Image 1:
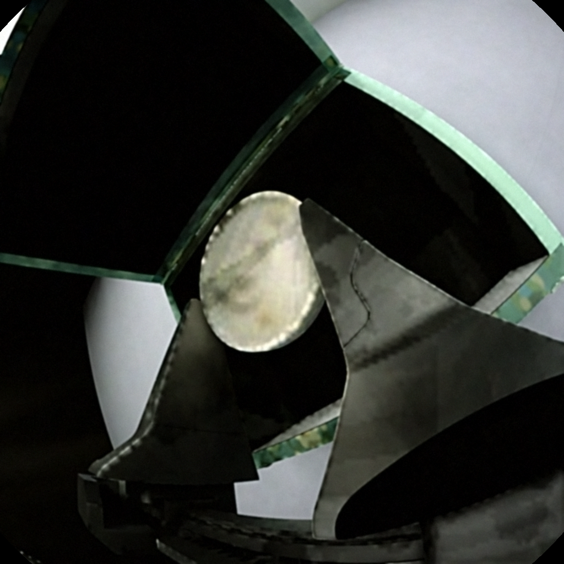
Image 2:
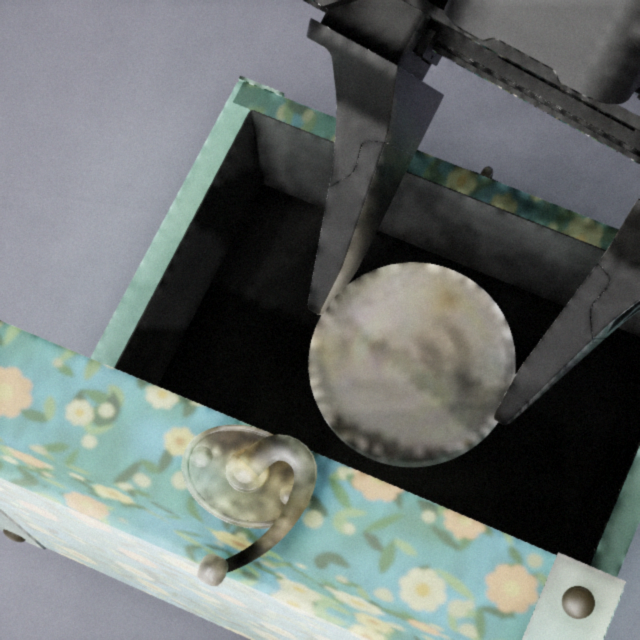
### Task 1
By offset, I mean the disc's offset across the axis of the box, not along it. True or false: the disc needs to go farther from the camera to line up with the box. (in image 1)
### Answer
False
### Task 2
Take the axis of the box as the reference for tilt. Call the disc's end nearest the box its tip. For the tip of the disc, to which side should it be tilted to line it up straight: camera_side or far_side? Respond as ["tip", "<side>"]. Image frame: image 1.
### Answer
["tip", "far_side"]
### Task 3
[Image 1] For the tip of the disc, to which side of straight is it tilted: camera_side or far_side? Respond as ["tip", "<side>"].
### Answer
["tip", "camera_side"]
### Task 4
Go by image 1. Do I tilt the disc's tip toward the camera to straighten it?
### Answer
No.
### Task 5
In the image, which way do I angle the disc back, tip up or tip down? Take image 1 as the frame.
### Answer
Tip up
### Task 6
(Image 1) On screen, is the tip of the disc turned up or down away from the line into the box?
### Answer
down
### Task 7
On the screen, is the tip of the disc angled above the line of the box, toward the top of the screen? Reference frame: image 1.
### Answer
No
